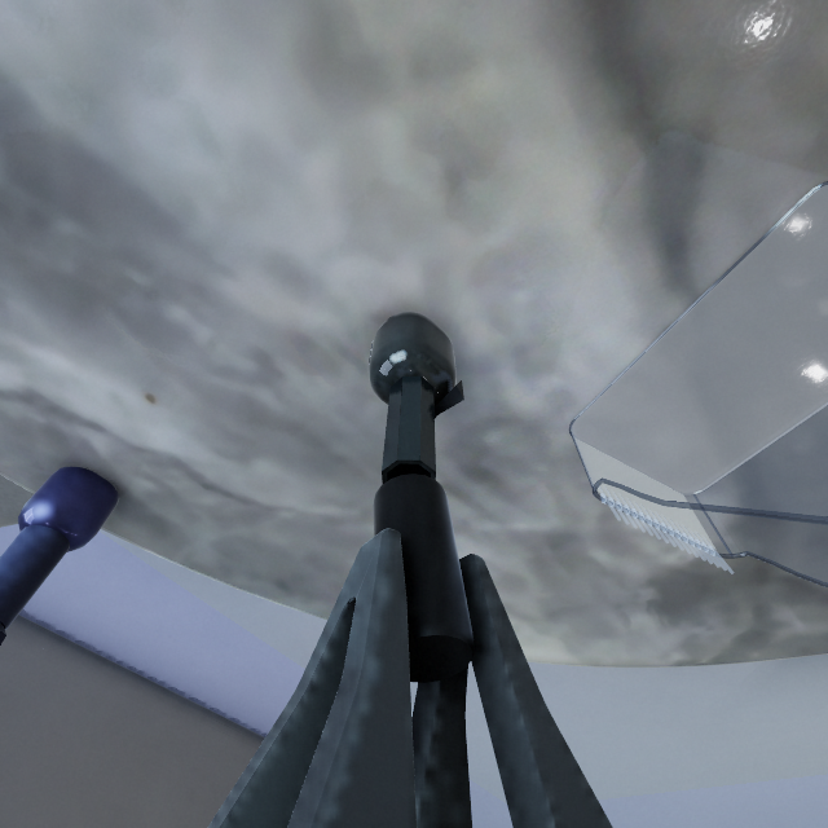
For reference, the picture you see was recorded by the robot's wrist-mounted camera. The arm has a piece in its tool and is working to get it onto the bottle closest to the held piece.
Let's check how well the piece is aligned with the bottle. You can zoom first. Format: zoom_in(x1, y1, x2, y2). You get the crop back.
zoom_in(200, 380, 570, 750)
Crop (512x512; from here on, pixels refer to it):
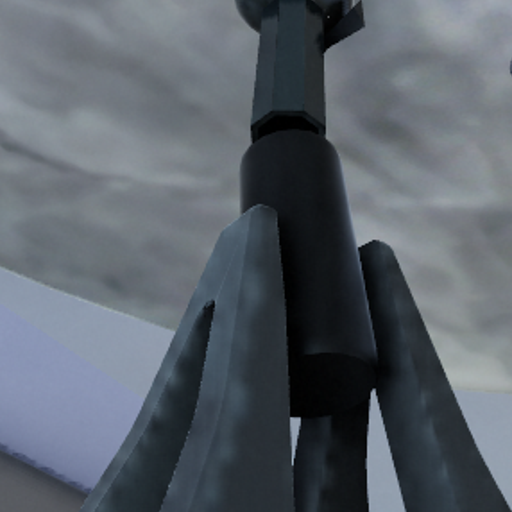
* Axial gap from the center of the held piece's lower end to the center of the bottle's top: 0.40 cm

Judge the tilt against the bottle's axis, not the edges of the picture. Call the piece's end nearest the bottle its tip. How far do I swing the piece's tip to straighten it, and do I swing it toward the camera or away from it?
4.4°, toward the camera

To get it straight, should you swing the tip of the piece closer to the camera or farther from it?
closer
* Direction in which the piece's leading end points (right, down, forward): [-0.10, -0.55, 0.83]
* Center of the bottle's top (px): (288, 137)

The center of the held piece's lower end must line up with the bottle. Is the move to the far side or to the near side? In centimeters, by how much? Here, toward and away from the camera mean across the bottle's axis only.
Near side, 0.45 cm
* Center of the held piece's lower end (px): (289, 168)

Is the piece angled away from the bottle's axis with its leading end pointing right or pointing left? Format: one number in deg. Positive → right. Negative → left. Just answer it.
-6.3
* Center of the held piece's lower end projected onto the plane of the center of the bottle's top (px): (290, 153)
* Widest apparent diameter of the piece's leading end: 102 px
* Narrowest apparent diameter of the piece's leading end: 74 px
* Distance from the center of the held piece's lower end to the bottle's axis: 0.46 cm
